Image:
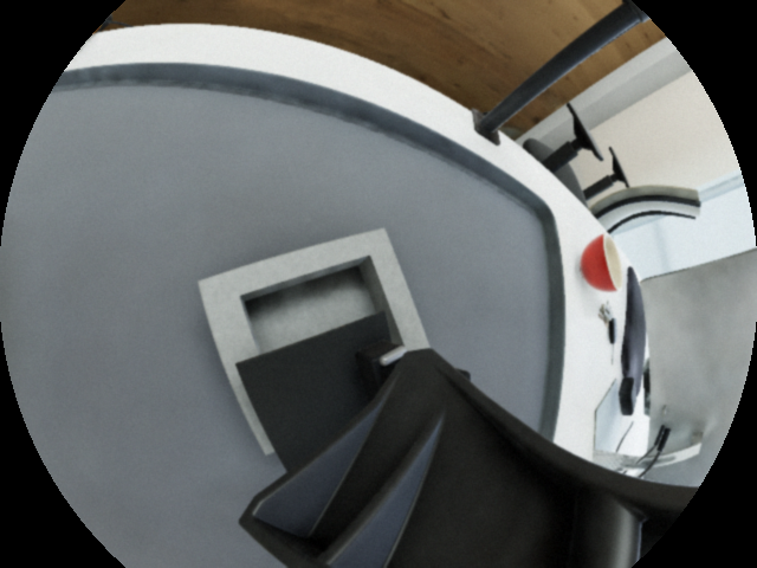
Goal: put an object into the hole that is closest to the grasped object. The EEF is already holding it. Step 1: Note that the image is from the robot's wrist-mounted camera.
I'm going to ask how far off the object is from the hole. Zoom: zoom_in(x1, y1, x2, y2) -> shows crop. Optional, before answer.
zoom_in(160, 118, 610, 568)
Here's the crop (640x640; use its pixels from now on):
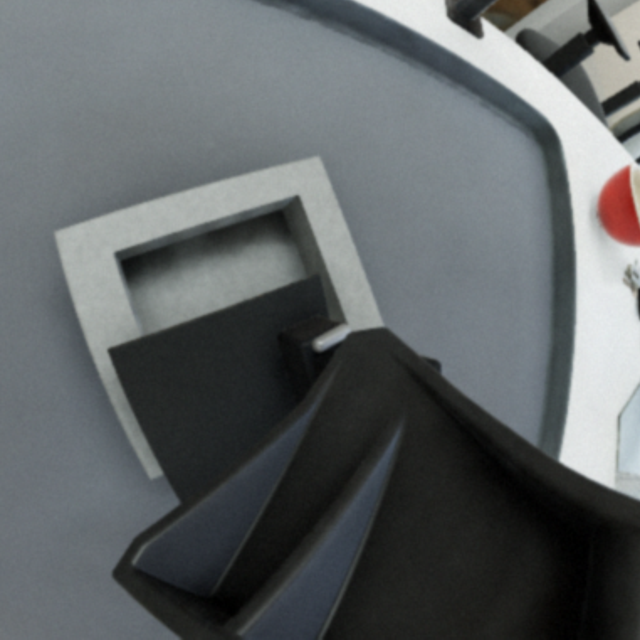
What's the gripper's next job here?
Swing the object's back end 11 degrees to the left and 10 degrees toward the top of the picture, pivoting on its leading end. Turn it 2 degrees anticlockwise, as seen from its back end. Move the object 30 mm toward the top of the picture. Then push it straight in.
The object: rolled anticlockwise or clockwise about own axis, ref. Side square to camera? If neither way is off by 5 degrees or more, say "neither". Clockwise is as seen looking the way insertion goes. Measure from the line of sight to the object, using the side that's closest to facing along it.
Clockwise
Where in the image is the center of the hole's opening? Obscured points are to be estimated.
(240, 303)
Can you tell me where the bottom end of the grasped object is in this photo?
(247, 394)
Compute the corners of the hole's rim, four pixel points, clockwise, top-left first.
(112, 252), (299, 194), (354, 342), (178, 423)
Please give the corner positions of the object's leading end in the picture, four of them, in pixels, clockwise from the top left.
(106, 348), (317, 272), (348, 416), (181, 504)
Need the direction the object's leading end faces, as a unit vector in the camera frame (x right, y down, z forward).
[-0.55, 0.00, 0.83]
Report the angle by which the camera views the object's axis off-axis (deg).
33 degrees
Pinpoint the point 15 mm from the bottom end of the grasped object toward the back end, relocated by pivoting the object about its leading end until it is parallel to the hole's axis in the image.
(259, 405)
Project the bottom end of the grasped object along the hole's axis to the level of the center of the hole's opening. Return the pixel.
(240, 387)
